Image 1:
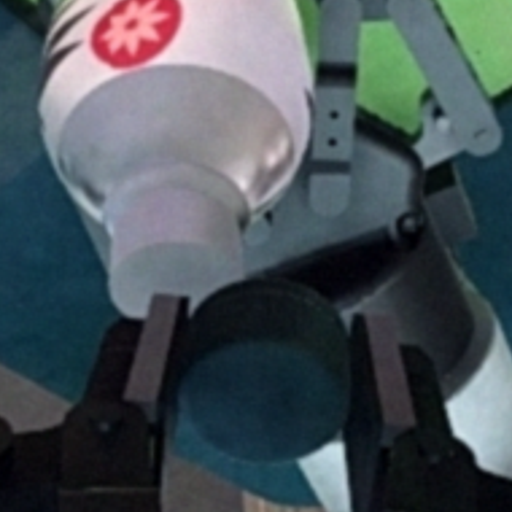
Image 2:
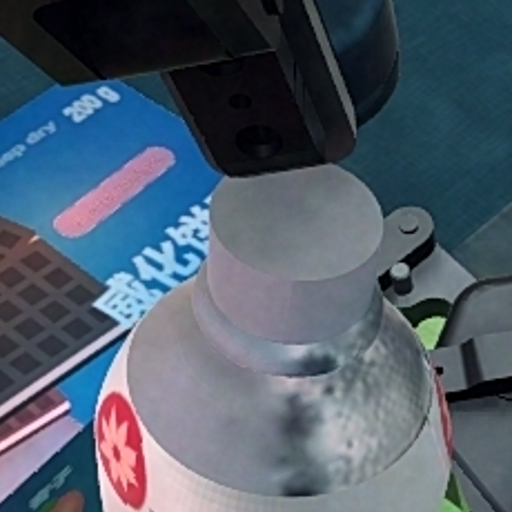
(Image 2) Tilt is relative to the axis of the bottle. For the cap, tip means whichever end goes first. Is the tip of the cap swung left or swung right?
It's swung right.
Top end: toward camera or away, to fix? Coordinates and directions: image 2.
away
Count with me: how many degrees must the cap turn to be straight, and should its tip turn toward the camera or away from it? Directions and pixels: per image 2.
8 degrees, toward the camera.
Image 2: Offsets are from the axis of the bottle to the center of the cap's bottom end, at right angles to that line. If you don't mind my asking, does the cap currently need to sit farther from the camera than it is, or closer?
closer
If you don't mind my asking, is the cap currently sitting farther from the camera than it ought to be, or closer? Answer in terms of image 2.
farther
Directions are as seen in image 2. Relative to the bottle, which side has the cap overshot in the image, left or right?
Left
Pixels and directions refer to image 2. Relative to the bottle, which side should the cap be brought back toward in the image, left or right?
Right
